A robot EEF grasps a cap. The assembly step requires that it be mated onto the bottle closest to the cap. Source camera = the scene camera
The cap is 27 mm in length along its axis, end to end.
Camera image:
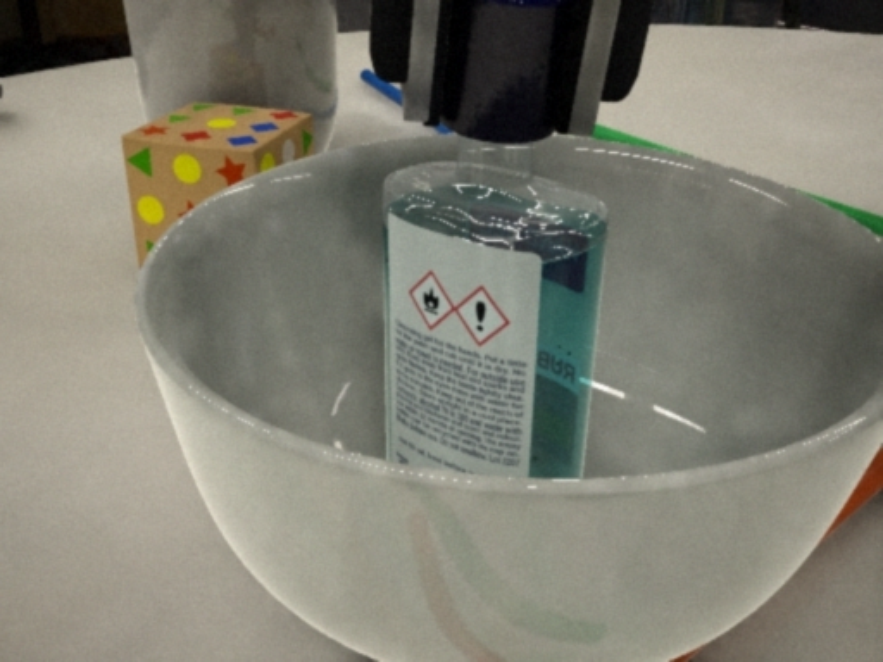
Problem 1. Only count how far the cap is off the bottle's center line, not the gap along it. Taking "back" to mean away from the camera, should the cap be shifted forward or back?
back

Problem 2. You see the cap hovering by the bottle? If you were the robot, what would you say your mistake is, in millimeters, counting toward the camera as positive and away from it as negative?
+1.8 mm

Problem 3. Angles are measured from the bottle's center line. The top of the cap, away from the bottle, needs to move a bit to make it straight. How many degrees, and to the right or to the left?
4° to the left

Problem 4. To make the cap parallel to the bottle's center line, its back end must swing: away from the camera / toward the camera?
away

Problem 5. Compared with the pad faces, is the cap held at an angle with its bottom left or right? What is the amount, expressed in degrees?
0 degrees
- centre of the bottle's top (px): (492, 174)
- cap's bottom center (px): (496, 119)
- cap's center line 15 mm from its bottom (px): (505, 43)
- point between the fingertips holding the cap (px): (496, 105)
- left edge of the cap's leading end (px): (435, 113)
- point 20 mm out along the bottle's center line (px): (496, 75)
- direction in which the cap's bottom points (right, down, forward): [-0.08, 0.82, 0.56]
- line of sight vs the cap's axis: 68 degrees

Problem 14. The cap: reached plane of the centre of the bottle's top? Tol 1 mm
no
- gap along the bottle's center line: 11.9 mm
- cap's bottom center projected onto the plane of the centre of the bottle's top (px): (494, 177)
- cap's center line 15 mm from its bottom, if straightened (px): (499, 41)
